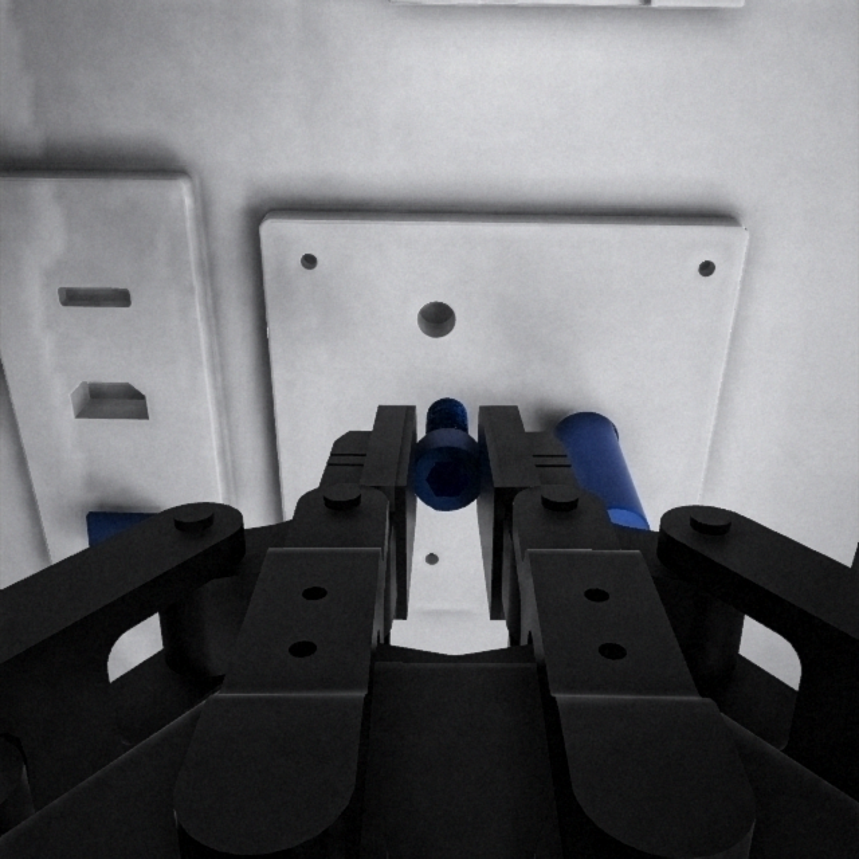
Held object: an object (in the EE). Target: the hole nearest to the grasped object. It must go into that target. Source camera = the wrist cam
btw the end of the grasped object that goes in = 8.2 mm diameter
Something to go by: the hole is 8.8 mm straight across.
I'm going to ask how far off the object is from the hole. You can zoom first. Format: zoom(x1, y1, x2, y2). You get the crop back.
zoom(330, 250, 650, 570)
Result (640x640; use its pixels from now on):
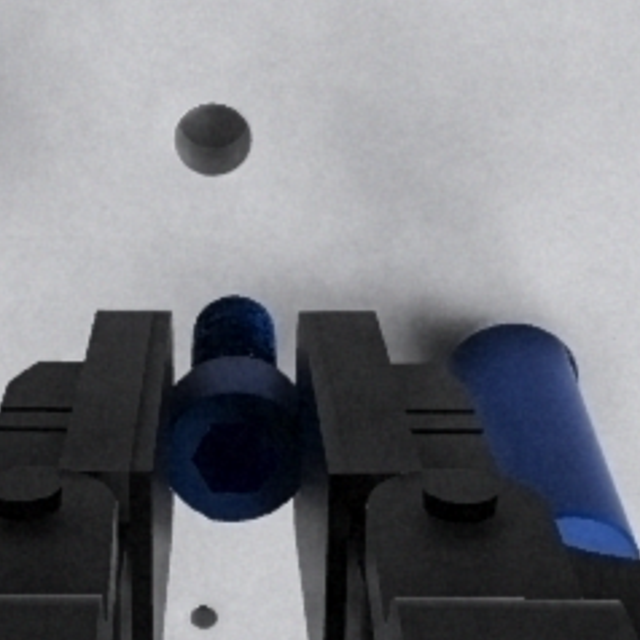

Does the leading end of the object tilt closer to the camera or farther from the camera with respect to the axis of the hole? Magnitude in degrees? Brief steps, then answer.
If it were straight, the object would be seen about 27° from end-on
It's seen about 23° from end-on
Its rear end leans 27 - 23 = 4° closer to the camera, so its leading end points farther from the camera
Answer: Farther, 4°

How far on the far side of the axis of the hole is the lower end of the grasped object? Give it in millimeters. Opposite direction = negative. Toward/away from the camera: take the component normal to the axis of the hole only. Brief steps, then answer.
Leading end at (233, 332), hole at (212, 140)
Gap along the axis ≈ 35.6 mm
Pushed straight in, it lands at (232, 195)
Its miss has a component of 55.0 px farther from the camera
Scale that way ≈ 7.87 px/mm
Offset = 55.0 / 7.87 = 7.0 mm
Answer: 7.0
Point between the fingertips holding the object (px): (235, 441)
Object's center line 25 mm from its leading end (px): (235, 442)
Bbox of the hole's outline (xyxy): [174, 104, 250, 175]
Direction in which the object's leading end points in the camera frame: [0.01, -0.40, 0.92]
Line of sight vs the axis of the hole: 21°
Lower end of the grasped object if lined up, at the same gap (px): (210, 269)
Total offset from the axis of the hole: 7.4 mm
